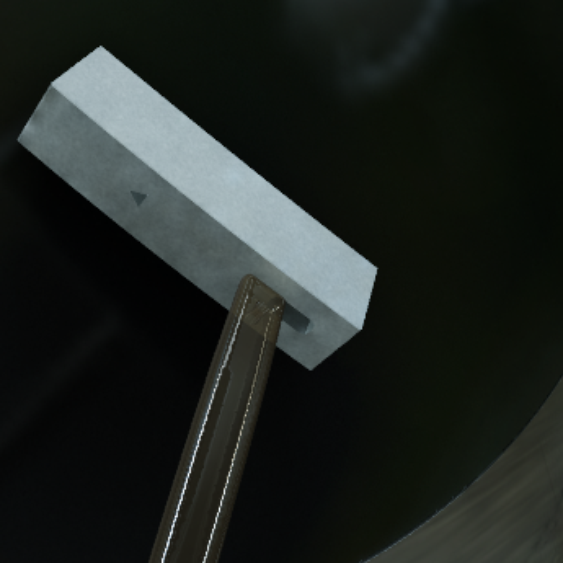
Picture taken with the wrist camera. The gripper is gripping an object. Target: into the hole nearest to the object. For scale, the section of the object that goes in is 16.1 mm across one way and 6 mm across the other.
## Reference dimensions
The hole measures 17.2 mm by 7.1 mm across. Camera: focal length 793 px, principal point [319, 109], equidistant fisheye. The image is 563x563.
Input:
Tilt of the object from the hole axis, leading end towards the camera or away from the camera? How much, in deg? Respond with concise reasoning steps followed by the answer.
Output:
Leading end at [263, 289]
50 mm back along its center line: [234, 391]
If it were straight, that would be at [213, 398]
The difference has a component of 13.7 px towards the camera
At about 2.49 px/mm, that's 13.7 / 2.49 = 5.5 mm
Its rear end leans asin(5.5 / 50) = 6° that way, so its leading end points away from the camera
Answer: 6 deg away

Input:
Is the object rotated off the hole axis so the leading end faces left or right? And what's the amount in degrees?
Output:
5 deg left

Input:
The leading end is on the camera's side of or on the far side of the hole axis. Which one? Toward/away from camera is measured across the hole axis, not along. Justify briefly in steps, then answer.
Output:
Leading end at [263, 289], hole at [290, 315]
Gap along the axis ≈ 1.9 mm
Pushed straight in, it lands at [265, 285]
Its miss has a component of 18.0 px towards the camera
Scale that way ≈ 2.38 px/mm
Offset = 18.0 / 2.38 = 7.6 mm
Answer: Camera's side
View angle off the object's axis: 34 deg
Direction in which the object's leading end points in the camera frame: [0.09, -0.34, 0.94]
